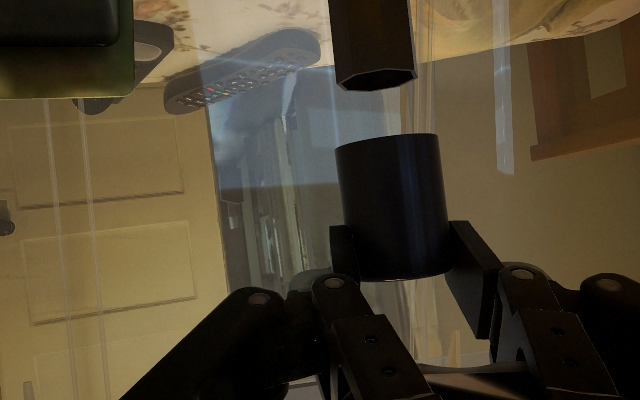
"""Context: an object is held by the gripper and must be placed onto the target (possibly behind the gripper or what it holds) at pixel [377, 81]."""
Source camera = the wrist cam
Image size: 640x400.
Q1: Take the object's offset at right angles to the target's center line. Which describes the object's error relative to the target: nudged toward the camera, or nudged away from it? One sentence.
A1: It's nudged toward the camera.
